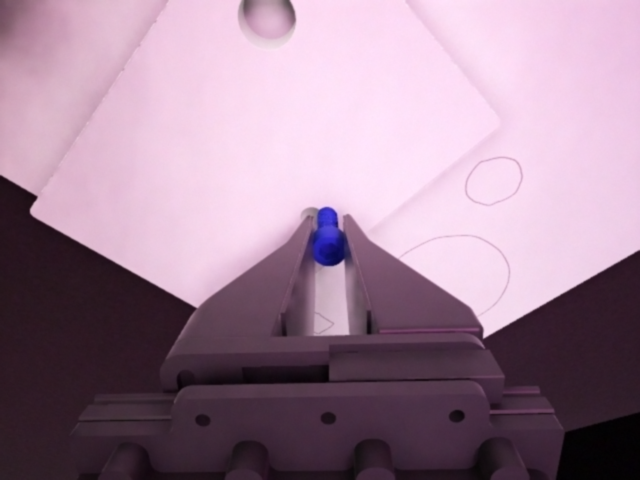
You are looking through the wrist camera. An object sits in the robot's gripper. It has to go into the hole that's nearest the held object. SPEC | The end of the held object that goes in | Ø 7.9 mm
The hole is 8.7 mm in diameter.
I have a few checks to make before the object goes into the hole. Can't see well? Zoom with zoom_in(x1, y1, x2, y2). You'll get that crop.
zoom_in(280, 190, 380, 290)
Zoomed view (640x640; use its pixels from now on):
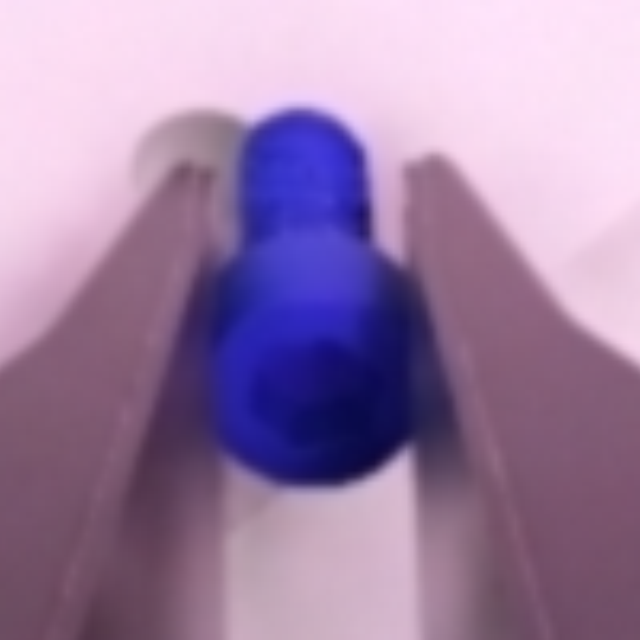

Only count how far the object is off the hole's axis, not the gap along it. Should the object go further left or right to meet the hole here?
left

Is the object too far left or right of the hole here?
right

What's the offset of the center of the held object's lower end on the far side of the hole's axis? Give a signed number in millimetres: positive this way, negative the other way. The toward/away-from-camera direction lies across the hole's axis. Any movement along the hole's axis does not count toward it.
-1

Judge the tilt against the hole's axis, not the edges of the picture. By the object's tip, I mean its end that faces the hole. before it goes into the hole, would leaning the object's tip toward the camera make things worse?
no
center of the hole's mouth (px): (202, 171)
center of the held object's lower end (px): (303, 163)
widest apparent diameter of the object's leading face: 127 px
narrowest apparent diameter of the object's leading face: 113 px
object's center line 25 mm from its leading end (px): (314, 368)
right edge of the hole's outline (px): (272, 168)
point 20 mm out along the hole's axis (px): (205, 368)
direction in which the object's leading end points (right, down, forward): [-0.01, -0.50, 0.87]
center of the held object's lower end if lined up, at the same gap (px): (202, 182)
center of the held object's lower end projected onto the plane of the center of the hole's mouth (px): (302, 152)
